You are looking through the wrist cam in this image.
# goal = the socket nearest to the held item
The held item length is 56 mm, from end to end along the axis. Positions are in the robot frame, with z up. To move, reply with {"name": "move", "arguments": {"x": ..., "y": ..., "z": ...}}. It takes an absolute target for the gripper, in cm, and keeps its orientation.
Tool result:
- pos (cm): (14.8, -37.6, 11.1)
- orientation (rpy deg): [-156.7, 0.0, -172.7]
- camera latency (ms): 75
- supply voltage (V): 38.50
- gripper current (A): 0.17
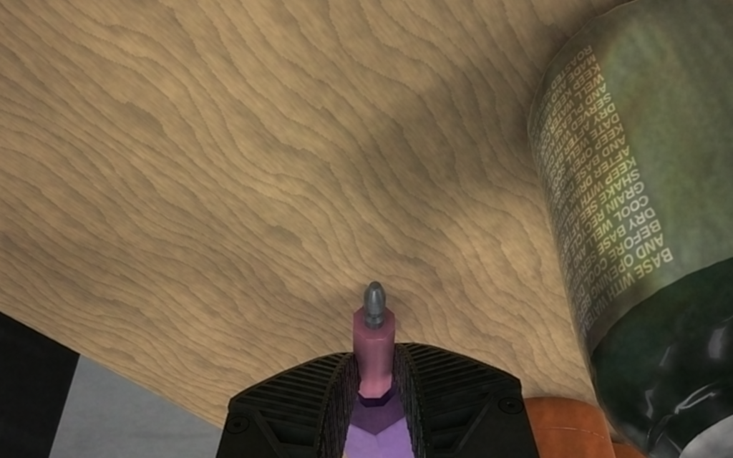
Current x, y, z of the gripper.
(14.8, -37.6, 11.1)
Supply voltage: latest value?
38.50 V
